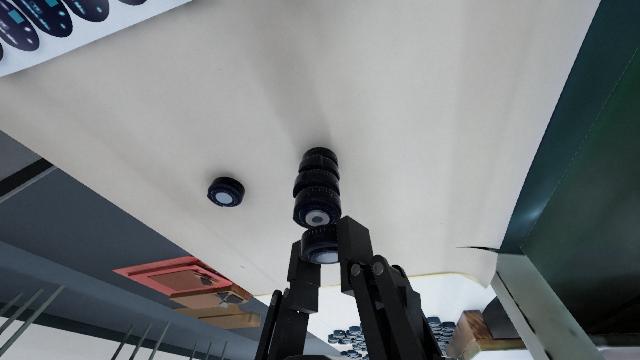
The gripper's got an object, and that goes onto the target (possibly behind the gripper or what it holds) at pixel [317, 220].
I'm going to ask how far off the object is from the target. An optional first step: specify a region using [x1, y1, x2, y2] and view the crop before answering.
[280, 170, 380, 270]
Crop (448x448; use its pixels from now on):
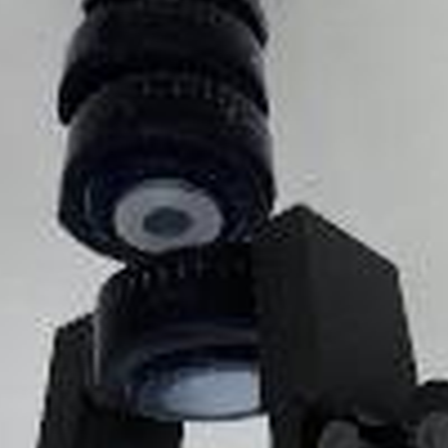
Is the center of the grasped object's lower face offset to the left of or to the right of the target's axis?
Right
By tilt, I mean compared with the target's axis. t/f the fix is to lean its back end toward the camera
true
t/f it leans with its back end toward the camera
false
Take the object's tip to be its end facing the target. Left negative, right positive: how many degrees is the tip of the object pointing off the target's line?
-4.2°
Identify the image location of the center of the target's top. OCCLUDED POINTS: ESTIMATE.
[167, 224]
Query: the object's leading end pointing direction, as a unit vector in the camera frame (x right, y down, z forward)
[-0.05, -0.76, 0.64]
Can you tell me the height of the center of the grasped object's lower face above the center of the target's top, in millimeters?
10.0 mm
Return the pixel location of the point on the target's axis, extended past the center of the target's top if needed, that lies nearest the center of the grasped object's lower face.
[165, 289]
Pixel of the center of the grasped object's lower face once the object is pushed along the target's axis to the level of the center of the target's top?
[208, 232]
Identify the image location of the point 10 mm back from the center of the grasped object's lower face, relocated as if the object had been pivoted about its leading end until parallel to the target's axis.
[209, 373]
